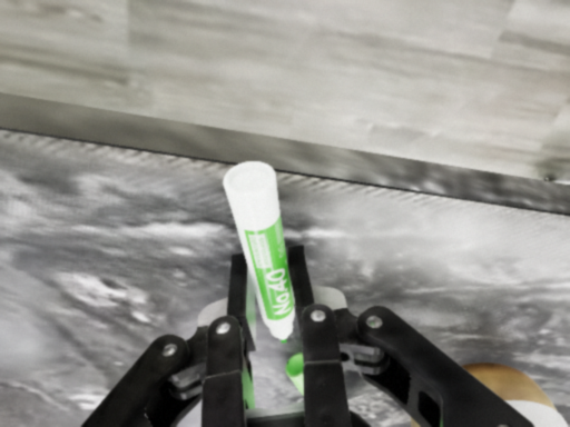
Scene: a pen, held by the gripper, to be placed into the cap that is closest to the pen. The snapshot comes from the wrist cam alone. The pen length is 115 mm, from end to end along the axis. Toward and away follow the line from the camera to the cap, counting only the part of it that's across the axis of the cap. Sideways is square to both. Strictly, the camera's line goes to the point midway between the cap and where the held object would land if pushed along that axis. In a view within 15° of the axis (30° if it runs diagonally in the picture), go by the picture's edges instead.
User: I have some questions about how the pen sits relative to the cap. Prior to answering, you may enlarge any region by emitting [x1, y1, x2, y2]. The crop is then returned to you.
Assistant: [220, 280, 360, 420]
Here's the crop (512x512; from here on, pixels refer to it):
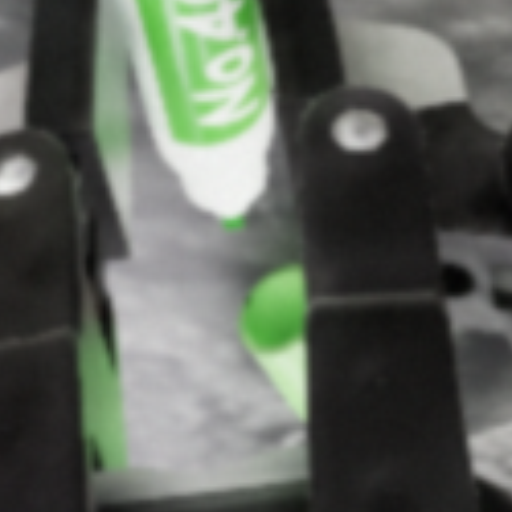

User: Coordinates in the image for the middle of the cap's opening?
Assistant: x=280, y=308

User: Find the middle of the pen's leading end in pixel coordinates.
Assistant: x=233, y=220

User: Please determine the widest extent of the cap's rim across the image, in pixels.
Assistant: 83

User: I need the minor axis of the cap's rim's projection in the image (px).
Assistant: 59

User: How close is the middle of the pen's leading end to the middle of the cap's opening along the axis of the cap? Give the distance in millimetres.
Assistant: 23.2 mm

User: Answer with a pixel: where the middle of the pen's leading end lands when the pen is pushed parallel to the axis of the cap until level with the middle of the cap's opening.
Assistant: x=310, y=304

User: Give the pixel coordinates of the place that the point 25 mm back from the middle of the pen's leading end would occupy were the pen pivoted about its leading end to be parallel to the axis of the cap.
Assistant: x=142, y=119

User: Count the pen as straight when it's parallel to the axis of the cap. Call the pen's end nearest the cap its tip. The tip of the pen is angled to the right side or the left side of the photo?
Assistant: It is angled to the left side.

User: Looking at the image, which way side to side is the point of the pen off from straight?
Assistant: Left

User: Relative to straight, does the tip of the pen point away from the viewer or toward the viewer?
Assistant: away

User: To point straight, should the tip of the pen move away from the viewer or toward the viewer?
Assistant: toward

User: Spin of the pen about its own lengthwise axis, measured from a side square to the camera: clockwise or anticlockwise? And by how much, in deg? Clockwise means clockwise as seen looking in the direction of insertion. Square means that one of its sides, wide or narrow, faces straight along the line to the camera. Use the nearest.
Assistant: Unclear from this view: somewhere between 28° clockwise and 1° anticlockwise. A closer look or another angle would help.

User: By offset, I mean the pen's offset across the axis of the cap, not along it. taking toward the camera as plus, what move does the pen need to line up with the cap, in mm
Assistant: -3.8 mm

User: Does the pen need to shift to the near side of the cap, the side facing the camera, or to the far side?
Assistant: far
